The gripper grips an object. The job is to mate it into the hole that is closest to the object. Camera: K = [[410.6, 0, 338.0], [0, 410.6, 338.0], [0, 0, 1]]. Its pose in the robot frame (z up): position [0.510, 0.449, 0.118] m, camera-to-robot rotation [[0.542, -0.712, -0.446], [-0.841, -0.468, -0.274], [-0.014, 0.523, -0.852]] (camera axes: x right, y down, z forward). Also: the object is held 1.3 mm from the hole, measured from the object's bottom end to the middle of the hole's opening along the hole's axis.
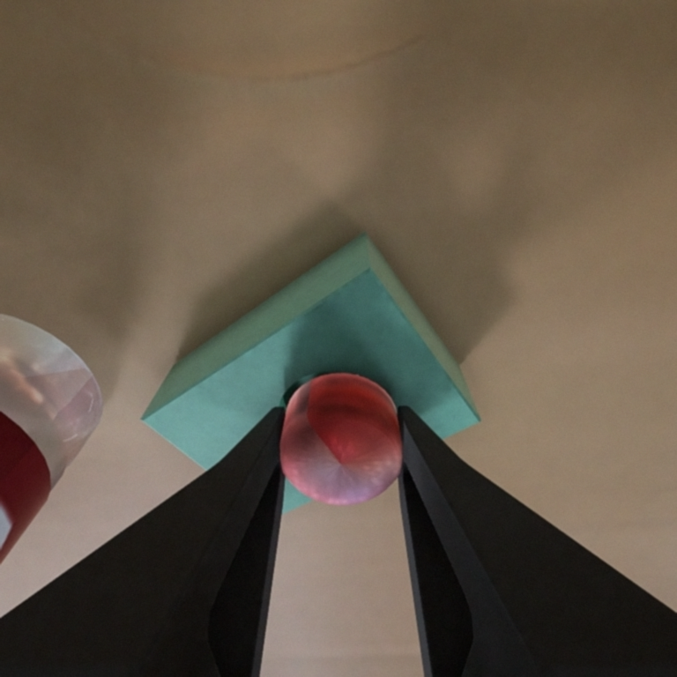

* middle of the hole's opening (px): [335, 418]
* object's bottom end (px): [341, 420]
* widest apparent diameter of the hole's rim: 116 px
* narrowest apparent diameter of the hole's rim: 87 px
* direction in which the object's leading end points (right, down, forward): [0.00, -0.47, 0.88]
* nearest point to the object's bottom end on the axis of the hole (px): [335, 421]
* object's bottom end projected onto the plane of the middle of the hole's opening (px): [341, 417]
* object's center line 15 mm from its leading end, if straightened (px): [341, 461]
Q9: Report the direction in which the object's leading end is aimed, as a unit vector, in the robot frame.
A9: [-0.06, -0.03, -1.00]
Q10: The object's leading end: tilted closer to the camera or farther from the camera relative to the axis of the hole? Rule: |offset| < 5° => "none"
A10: none
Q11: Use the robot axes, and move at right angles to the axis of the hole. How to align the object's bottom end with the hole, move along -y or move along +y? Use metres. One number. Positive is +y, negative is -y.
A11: 0.001
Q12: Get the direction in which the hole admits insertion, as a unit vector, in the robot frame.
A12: [0.00, 0.00, -1.00]
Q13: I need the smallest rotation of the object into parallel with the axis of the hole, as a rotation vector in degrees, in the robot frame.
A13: [2, -3, 0]
